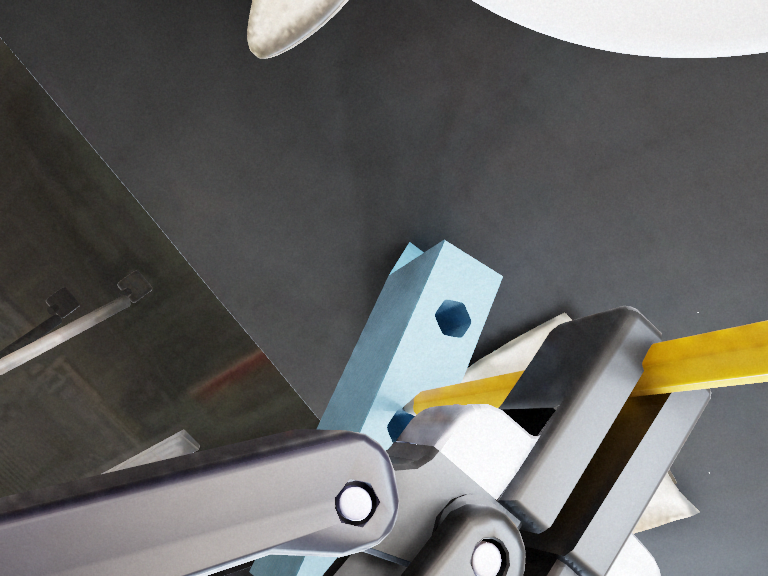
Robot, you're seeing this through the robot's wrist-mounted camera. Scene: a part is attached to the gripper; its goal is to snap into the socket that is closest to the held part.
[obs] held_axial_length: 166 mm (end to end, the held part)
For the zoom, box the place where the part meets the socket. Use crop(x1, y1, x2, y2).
crop(320, 350, 480, 510)
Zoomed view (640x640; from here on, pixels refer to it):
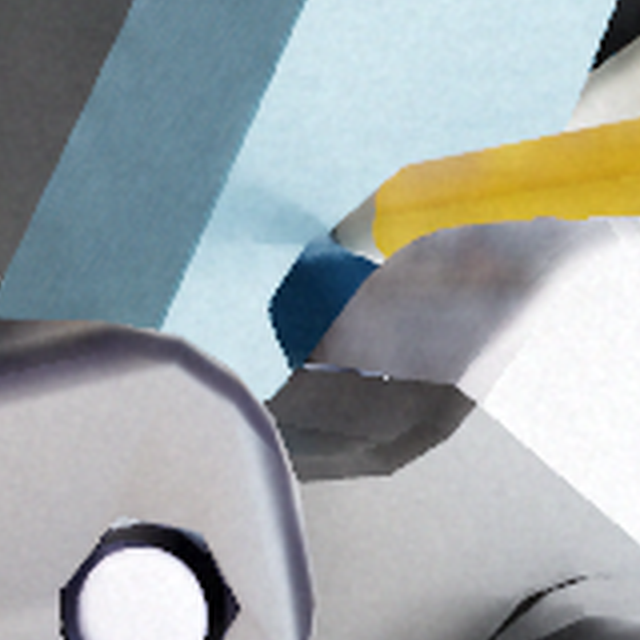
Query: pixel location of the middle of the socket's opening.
[349, 318]
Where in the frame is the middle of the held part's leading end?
[334, 235]
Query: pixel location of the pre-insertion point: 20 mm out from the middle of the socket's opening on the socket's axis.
[477, 307]
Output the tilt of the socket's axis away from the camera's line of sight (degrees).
24
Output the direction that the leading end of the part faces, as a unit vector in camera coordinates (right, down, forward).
[-0.39, 0.23, 0.89]
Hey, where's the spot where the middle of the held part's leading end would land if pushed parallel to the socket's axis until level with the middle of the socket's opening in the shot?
[331, 236]
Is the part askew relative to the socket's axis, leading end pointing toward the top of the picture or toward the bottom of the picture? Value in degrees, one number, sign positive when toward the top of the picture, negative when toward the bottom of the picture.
0
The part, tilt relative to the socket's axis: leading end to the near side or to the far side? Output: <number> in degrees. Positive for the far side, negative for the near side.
-1
